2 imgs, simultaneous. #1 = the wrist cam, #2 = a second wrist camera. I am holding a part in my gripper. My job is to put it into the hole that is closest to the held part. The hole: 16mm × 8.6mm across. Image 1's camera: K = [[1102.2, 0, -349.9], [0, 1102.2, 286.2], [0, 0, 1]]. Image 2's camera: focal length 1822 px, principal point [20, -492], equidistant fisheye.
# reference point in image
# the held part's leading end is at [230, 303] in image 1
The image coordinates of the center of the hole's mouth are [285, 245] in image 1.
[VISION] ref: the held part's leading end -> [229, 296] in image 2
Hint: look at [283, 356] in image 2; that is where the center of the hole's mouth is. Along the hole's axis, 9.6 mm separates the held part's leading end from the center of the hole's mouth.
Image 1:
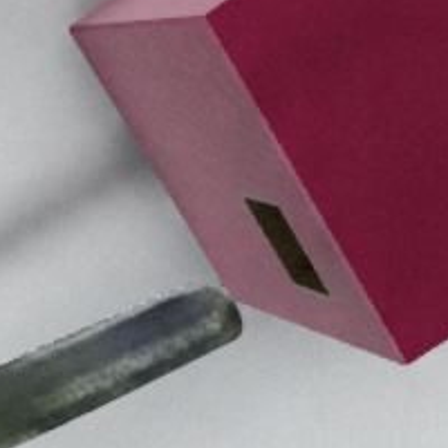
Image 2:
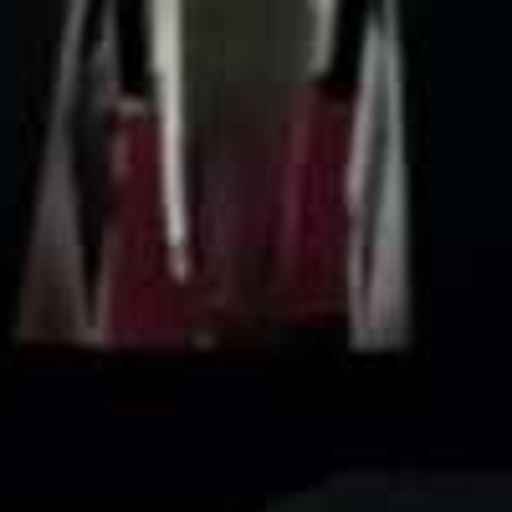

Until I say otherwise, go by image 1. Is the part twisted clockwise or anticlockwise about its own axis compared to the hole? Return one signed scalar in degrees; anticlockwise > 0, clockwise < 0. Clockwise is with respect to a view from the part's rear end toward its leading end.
26.2

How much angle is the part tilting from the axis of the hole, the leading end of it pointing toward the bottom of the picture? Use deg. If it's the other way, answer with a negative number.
9.1

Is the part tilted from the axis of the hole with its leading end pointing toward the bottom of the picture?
yes

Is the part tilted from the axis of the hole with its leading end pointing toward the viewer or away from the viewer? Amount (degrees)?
0.3 degrees toward

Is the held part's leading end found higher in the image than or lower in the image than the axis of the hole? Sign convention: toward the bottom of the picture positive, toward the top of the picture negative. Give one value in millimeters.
2.4

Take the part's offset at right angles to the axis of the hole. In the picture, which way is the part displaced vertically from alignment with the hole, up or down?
Down

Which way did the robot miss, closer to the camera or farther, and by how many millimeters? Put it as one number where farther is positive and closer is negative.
+4.2 mm
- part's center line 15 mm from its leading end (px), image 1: [132, 347]
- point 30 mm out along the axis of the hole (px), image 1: [104, 365]
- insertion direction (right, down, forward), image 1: [0.82, -0.57, -0.09]
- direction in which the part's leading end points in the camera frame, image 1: [0.89, -0.44, -0.14]
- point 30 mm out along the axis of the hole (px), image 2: [249, 226]
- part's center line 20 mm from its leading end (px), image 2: [234, 186]
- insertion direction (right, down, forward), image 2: [0.21, 0.74, 0.64]
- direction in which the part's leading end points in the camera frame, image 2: [0.07, 0.80, 0.60]
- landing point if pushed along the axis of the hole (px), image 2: [240, 334]
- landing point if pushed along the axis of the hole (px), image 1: [287, 265]

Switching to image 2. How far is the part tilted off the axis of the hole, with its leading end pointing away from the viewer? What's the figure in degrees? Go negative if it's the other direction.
-2.6

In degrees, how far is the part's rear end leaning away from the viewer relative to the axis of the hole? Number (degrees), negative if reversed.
2.6

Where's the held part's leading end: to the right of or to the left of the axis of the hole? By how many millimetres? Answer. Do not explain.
3.4 mm left

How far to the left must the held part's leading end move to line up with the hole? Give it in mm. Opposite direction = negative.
-3.4
